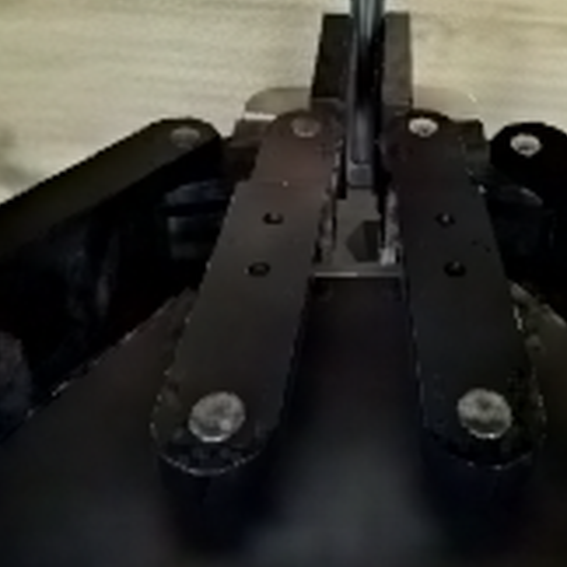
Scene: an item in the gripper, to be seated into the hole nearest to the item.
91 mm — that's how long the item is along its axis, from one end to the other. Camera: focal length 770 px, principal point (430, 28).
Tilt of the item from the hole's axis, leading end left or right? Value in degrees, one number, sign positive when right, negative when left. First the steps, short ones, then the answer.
Leading end at (362, 179)
30 mm back along its center line: (365, 76)
If it were straight, that would be at (345, 77)
The difference has a component of 19.6 px right
At about 4.55 px/mm, that's 19.6 / 4.55 = 4.3 mm
Its tail end leans asin(4.3 / 30) = 8° that way, so its leading end points left
Answer: -8
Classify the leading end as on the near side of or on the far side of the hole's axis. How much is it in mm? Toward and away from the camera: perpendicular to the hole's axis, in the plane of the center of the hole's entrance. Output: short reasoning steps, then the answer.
Leading end at (362, 179), hole at (375, 240)
Gap along the axis ≈ 26.1 mm
Pushed straight in, it lands at (374, 255)
Its miss has a component of 15.3 px to the near side
Scale that way ≈ 2.86 px/mm
Offset = 15.3 / 2.86 = 5.3 mm
Answer: Near side, 5.3 mm
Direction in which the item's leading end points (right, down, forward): [-0.07, 0.86, 0.50]
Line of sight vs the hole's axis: 44°
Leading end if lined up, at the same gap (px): (363, 164)
